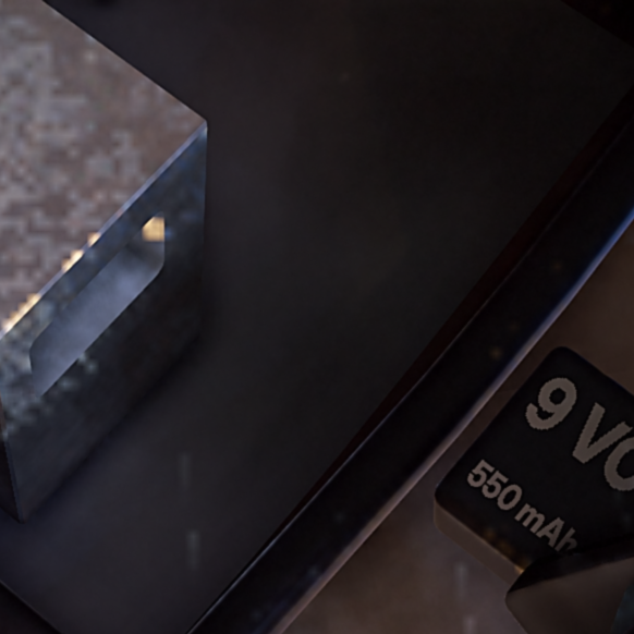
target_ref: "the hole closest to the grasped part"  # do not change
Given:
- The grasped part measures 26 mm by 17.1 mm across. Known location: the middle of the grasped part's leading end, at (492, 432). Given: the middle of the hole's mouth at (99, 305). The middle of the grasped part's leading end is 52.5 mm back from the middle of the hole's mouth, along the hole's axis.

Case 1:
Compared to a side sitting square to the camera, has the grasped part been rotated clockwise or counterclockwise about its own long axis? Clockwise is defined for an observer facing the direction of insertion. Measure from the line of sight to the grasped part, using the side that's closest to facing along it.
Clockwise
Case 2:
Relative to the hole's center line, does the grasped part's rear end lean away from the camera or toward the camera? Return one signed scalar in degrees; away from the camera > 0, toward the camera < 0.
-1
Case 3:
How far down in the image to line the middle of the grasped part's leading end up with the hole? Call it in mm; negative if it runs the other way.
17.9
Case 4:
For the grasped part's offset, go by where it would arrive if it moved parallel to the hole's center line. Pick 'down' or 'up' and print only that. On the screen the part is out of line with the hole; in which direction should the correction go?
down
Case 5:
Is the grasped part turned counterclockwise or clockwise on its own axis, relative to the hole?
Counterclockwise
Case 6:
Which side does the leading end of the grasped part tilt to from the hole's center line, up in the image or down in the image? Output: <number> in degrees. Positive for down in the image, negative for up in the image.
0
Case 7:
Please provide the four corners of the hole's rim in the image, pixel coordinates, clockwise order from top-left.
(164, 205), (164, 267), (36, 402), (27, 346)
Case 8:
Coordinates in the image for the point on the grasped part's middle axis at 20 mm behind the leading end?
(619, 529)
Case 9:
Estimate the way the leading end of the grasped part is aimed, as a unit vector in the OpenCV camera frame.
[-0.75, -0.60, 0.28]
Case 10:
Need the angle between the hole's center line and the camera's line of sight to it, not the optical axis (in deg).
72°
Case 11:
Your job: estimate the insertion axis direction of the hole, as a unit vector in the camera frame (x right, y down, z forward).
[-0.76, -0.60, 0.26]
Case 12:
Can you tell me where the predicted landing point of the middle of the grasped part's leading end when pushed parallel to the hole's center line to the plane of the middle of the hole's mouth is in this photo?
(177, 197)
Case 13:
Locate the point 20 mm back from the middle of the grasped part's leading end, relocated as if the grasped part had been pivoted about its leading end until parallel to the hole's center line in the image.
(620, 528)
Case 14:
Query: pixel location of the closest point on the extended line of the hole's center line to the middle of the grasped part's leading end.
(406, 543)
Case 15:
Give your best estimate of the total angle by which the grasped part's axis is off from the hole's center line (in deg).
1°
